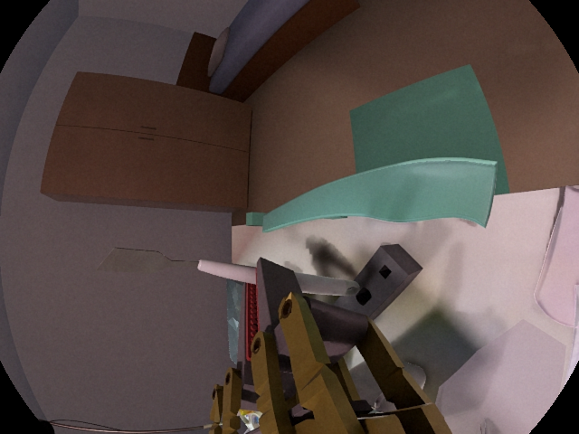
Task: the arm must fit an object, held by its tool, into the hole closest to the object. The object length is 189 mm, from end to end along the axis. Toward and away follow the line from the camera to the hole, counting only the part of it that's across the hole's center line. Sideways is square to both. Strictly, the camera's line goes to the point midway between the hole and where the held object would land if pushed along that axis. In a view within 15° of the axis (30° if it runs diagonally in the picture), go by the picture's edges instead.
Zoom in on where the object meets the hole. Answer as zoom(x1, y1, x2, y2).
zoom(280, 250, 380, 350)
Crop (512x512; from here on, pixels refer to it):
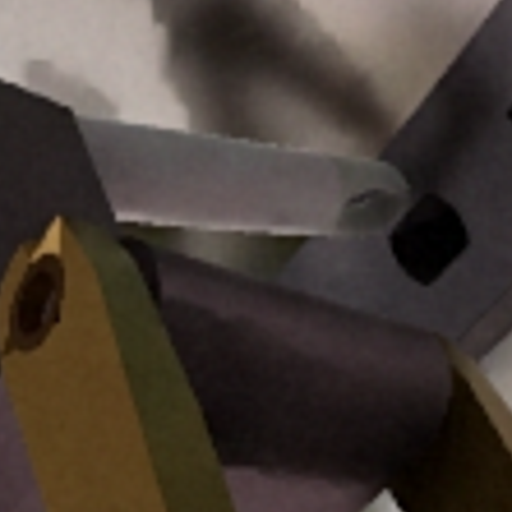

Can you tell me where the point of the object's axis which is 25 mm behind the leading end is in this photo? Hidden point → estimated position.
x=306, y=193

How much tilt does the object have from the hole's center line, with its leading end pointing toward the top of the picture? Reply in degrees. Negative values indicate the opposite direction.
-13

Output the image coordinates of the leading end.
x=396, y=201

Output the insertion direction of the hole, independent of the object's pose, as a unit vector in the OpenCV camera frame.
[0.79, 0.06, 0.61]

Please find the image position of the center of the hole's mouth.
x=428, y=239

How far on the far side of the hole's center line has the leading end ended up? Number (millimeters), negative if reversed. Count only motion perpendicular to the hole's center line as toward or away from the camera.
1.1

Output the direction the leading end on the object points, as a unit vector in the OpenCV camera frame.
[0.79, 0.28, 0.55]

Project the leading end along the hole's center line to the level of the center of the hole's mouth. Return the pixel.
x=408, y=197

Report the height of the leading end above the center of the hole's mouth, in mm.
3.7
